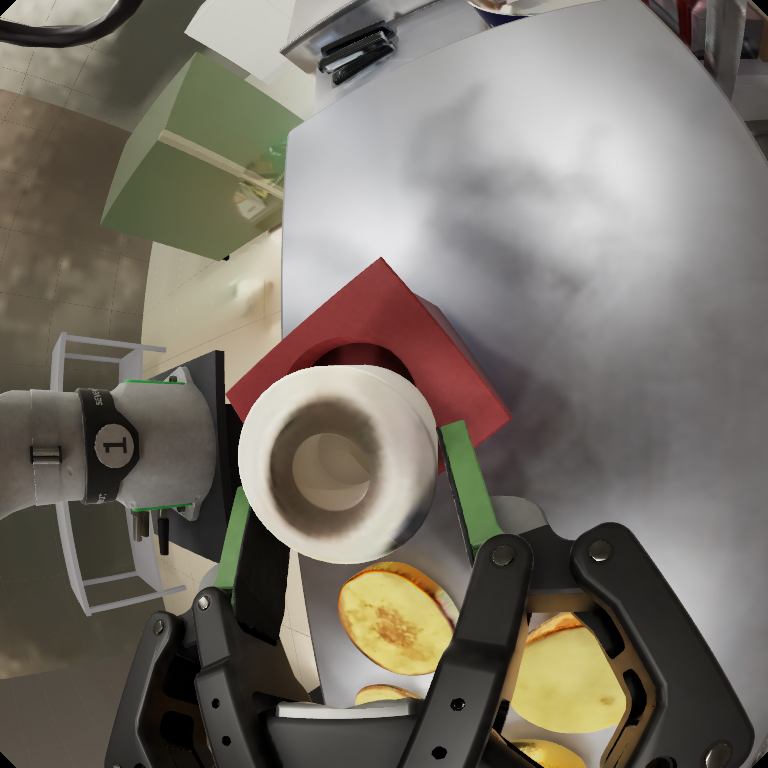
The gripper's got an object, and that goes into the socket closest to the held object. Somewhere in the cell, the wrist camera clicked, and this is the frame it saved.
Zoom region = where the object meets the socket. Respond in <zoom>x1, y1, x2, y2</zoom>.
<zoom>220, 250, 530, 560</zoom>
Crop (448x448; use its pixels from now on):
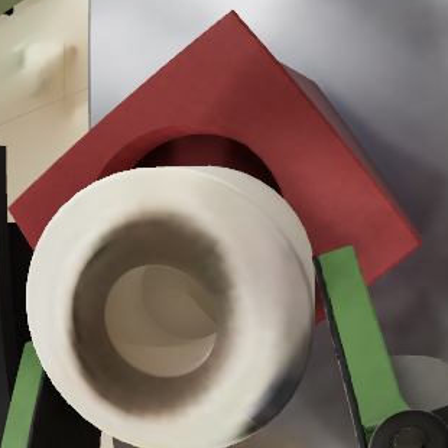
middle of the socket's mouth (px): x=181, y=233
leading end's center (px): x=207, y=272
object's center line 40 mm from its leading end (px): x=167, y=313
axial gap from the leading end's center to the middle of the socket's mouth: 4.0 mm
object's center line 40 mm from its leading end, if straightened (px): x=158, y=298
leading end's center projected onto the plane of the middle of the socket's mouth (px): x=210, y=271

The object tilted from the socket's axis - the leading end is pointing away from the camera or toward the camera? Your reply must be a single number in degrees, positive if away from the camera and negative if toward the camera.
+1

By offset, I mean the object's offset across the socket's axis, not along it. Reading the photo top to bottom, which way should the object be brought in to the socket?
Toward the top

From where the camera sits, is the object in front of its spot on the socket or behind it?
in front

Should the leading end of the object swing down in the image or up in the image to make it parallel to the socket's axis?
down

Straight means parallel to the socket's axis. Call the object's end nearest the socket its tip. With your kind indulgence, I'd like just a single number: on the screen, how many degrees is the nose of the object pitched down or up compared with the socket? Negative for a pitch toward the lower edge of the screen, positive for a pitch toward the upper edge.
+5°
